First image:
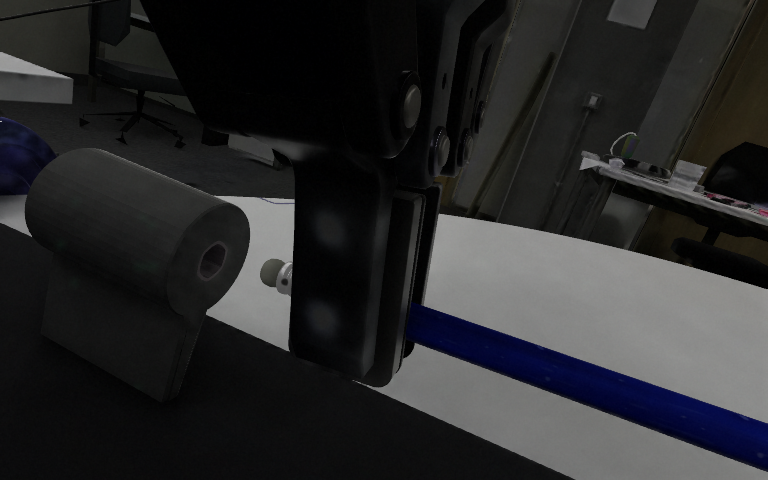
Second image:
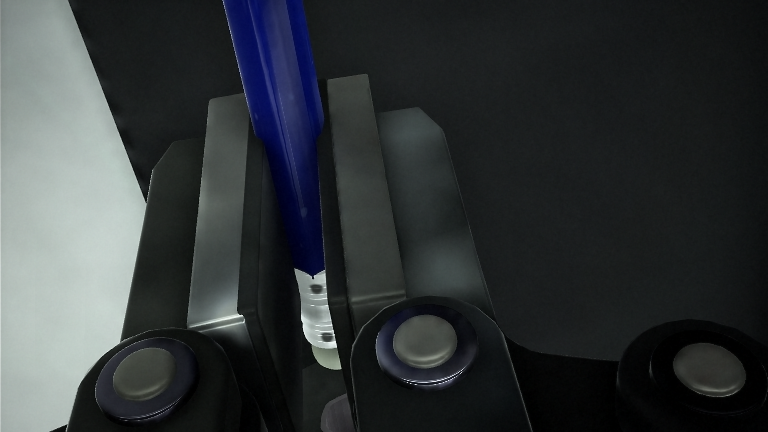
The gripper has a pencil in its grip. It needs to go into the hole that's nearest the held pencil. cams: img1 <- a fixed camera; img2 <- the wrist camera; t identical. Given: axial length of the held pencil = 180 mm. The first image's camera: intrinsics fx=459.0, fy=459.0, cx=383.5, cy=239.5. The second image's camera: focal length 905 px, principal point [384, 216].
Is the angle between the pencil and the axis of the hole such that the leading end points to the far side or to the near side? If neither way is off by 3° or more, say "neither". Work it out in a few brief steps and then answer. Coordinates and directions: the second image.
Leading end at [339, 360]
30 mm back along its center line: [297, 162]
If it were straight, that would be at [296, 150]
The difference has a component of 10.8 px to the near side
At about 4.19 px/mm, that's 10.8 / 4.19 = 2.6 mm
Its rear end leans asin(2.6 / 30) = 5° that way, so its leading end points to the far side
Answer: far side
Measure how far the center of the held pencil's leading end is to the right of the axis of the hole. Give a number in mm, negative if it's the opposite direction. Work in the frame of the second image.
-0.5
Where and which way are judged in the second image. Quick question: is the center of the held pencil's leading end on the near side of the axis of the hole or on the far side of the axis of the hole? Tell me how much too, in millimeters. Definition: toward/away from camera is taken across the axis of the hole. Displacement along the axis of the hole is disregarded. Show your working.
The second image: leading end at [339, 360], hole at [355, 415]
The first image: leading end at [263, 269], hole at [212, 261]
Let g be the gap along the axis, d the offset away from the second image's camera, and s the offset to the right in the second image
s ≈ -0.5 mm
In the second image it looks 7.0 mm out along the axis: 0.73 g + 0.68 d = 7.0
In the first image it looks -2.9 mm across the axis (down is positive): 0.79 d + 0.61 s = -2.9
Solving: g = 12.6 mm, d = -3.3 mm
Answer: near side, 3.3 mm
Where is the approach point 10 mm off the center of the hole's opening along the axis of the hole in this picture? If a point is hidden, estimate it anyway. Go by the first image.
[249, 278]
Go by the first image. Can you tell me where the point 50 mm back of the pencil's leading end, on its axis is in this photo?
[490, 349]
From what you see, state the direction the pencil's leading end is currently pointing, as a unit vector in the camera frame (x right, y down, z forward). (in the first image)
[-0.92, -0.28, 0.28]
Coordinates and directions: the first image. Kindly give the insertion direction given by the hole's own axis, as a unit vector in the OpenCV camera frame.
[-0.90, -0.36, 0.24]
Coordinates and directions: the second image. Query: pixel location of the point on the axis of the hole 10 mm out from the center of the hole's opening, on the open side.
[343, 359]
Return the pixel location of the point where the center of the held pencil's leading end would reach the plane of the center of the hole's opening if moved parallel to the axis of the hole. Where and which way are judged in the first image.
[215, 247]
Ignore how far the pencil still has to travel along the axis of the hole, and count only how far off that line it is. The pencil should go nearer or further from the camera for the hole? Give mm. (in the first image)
Further, 1.5 mm.
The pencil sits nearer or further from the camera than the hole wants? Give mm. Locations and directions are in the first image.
Nearer, 1.5 mm.
